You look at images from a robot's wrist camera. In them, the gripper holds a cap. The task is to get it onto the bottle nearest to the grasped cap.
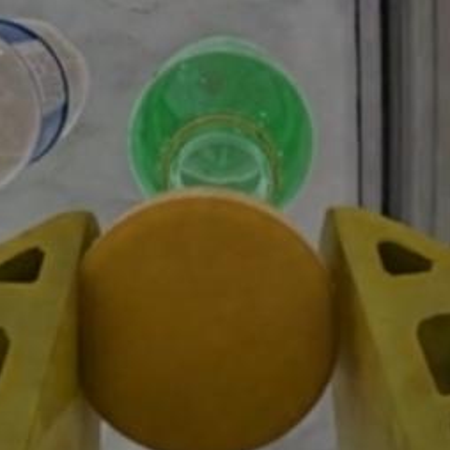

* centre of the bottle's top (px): (220, 187)
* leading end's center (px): (203, 310)
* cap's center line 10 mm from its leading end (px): (201, 330)
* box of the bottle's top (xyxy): [167, 136, 272, 236]
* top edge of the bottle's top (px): (220, 135)
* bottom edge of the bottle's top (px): (220, 237)
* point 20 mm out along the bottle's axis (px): (219, 210)
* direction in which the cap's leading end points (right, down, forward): [-0.01, 0.14, 0.99]

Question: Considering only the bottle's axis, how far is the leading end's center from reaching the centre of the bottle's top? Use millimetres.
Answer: Hard to tell from nearly end-on: probably 74 to 93 mm. A side view would help.
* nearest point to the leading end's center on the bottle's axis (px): (215, 364)
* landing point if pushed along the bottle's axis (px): (214, 157)

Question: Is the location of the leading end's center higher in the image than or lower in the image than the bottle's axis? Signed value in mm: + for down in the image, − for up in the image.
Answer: -7

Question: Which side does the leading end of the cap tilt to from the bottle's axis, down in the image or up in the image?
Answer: down

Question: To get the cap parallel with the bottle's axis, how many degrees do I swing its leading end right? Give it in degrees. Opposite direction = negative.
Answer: 1
